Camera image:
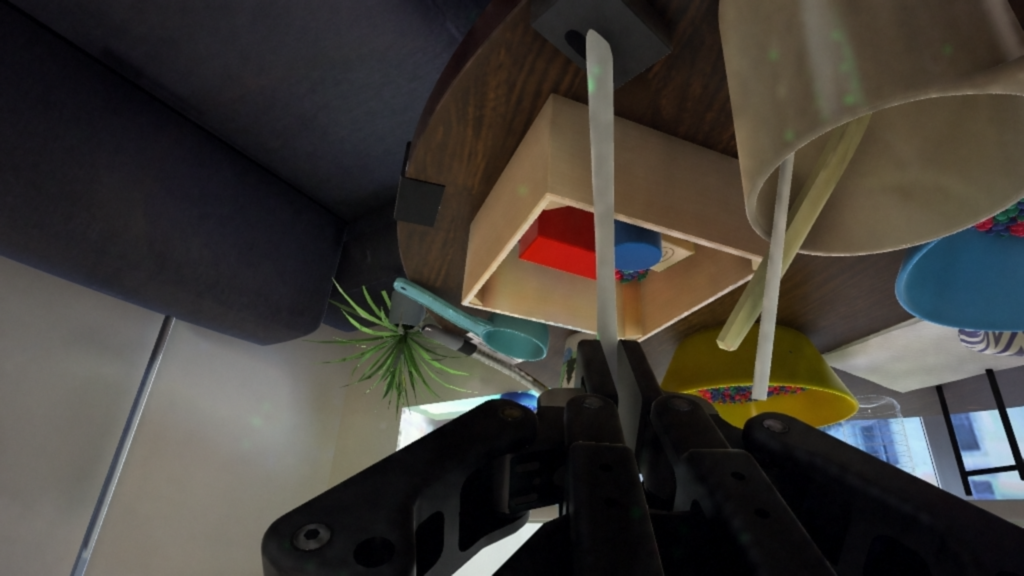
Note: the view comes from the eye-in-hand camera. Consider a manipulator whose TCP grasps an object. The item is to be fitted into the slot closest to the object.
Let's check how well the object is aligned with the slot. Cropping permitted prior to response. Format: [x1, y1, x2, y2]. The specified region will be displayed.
[460, 0, 670, 210]
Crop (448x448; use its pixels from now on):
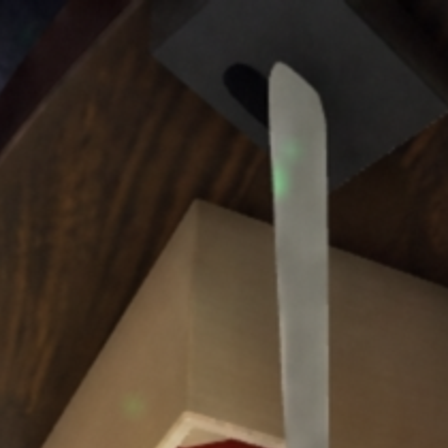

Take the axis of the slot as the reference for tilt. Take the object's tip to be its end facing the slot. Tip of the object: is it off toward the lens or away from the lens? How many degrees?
Toward the lens, 4.0°

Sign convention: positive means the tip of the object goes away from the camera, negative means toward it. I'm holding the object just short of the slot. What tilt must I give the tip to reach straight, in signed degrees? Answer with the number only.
4.0

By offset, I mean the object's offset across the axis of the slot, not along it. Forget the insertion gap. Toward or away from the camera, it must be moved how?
Away from the camera

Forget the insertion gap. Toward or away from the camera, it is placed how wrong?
Too much toward the camera

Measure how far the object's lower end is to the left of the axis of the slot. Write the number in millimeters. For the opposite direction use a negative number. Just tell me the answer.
-6

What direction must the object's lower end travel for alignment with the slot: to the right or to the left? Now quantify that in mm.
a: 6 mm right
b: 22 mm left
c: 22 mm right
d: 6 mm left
d

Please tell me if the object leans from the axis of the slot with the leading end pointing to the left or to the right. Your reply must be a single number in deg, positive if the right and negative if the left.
-1.1

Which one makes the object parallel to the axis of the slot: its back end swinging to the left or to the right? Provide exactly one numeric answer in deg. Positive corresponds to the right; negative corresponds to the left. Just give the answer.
-1.1

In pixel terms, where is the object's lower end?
[296, 82]

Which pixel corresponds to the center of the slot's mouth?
[261, 99]

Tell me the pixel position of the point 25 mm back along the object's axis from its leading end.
[299, 190]

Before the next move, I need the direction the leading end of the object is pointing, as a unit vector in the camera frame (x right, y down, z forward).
[0.04, -0.92, 0.39]

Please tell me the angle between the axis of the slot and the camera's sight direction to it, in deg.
39.9 deg

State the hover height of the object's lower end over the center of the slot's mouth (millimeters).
11 mm

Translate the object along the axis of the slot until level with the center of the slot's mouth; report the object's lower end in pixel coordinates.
[296, 41]
